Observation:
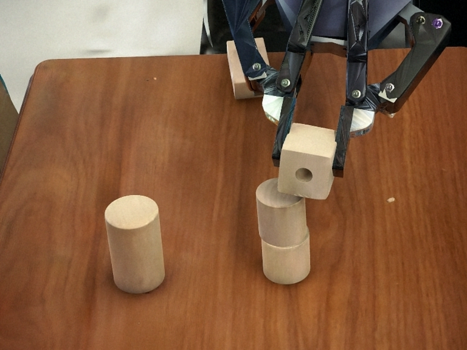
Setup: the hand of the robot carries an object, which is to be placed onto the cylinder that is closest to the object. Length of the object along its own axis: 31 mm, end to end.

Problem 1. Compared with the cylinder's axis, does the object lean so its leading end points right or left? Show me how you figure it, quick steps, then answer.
Leading end at (306, 183)
30 mm back along its center line: (311, 140)
If it were straight, that would be at (305, 141)
The difference has a component of 5.9 px right
At about 1.78 px/mm, that's 5.9 / 1.78 = 3.3 mm
Its top leans asin(3.3 / 30) = 6° that way, so its leading end points left
Answer: left
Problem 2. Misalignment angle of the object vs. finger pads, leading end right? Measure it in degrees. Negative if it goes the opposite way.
0
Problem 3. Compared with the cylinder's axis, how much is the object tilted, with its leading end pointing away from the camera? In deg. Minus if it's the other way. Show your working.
If it were straight, the object would be seen about 52° from end-on
It's seen about 54° from end-on
Its top leans 54 - 52 = 2° away from the camera, so its leading end points towards the camera
Answer: -2
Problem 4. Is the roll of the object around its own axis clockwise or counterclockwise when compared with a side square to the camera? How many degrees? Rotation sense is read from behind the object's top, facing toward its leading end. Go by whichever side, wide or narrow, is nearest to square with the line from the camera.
clockwise, 8°
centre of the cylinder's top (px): (280, 192)
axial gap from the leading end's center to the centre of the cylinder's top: 7.7 mm
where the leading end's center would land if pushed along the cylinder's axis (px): (307, 193)
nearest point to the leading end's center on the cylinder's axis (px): (279, 181)
